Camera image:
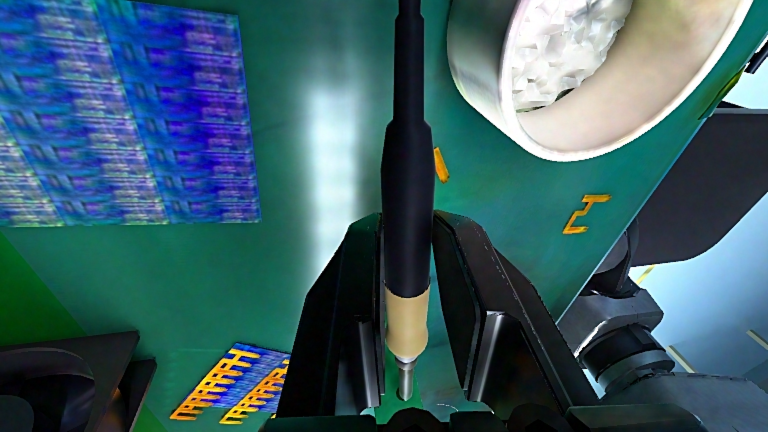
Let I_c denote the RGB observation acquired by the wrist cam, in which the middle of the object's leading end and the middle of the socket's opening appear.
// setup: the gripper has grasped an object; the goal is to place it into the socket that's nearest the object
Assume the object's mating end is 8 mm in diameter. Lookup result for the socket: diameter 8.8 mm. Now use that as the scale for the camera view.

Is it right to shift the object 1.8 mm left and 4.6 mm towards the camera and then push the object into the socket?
No. That move goes the wrong way. Tilt the object's back end 2 deg away from the camera, pivoting on its leading end. Shift the object 1.8 mm left and 4.6 mm away from the camera. Then slide it straight in.
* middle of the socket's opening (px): [402, 393]
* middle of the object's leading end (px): [405, 399]
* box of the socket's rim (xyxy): [396, 386, 409, 400]
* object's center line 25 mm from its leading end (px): [405, 383]
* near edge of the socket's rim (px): [402, 400]
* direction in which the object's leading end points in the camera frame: [0.04, 0.76, 0.65]
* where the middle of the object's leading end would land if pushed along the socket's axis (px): [405, 401]
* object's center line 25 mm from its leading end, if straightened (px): [405, 382]
